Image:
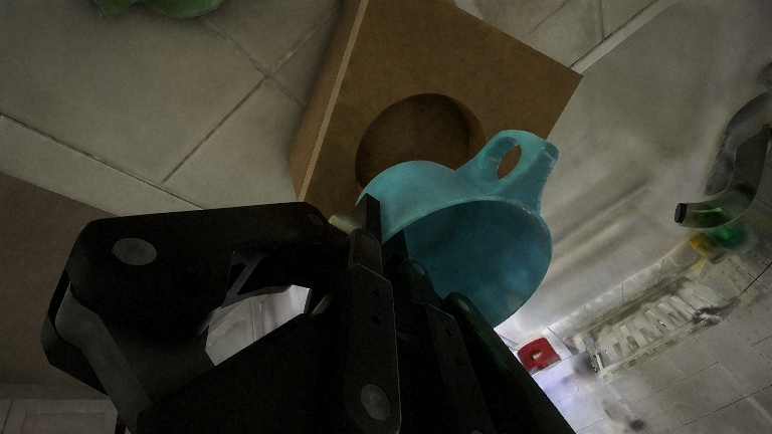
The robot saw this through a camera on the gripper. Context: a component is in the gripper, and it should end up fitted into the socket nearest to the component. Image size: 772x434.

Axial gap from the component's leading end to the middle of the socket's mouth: 9.2 mm

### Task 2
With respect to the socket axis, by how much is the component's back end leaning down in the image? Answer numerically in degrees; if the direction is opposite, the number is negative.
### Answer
+8

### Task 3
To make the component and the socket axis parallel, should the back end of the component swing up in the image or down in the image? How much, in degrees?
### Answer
Up, 8°

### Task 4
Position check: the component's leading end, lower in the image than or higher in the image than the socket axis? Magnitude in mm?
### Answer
Lower, 23.8 mm
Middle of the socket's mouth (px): (422, 165)
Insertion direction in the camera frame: [-0.19, -0.47, 0.86]
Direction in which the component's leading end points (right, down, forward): [-0.25, -0.59, 0.77]

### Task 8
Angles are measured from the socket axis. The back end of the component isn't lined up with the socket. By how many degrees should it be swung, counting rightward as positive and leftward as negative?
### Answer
-3°

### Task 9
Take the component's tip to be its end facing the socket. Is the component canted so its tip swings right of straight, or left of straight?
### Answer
Left
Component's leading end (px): (408, 209)
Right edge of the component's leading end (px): (460, 203)
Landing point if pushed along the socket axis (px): (405, 203)
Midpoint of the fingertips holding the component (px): (369, 219)
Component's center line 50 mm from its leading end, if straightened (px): (435, 257)
